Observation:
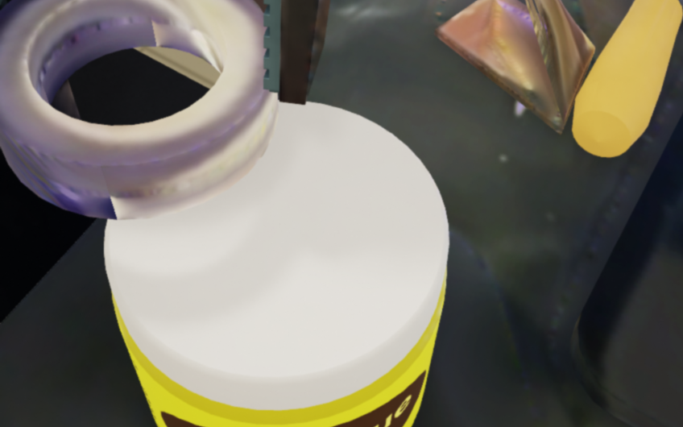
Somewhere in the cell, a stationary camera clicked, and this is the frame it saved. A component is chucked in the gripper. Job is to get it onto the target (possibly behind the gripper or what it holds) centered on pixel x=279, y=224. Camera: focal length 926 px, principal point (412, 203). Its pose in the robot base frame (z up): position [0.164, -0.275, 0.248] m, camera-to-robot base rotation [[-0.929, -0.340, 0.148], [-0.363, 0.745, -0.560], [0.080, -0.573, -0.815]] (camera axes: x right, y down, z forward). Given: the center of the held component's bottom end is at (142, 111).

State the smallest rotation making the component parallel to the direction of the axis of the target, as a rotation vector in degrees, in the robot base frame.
[-1, 0, 0]
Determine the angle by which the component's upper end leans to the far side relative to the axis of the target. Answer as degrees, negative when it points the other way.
0
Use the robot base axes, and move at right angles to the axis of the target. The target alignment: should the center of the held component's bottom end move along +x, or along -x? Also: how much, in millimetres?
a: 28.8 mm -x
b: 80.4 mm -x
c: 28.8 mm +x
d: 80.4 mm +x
a
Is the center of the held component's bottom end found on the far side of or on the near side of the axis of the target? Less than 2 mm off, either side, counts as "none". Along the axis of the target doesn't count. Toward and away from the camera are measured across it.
far side
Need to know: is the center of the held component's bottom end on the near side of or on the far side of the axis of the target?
far side
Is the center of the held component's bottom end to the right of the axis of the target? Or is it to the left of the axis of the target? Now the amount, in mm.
left, 24.4 mm
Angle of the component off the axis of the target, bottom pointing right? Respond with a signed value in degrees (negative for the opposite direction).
-1
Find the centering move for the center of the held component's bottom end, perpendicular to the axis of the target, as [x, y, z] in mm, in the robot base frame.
[-28.8, -1.5, 0.0]
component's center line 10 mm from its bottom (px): (135, 77)
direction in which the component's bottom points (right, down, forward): [-0.09, 0.58, 0.81]
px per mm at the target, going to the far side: 3.8
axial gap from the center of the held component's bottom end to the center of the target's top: 25.3 mm
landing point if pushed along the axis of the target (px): (160, 185)
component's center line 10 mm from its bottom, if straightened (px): (134, 77)
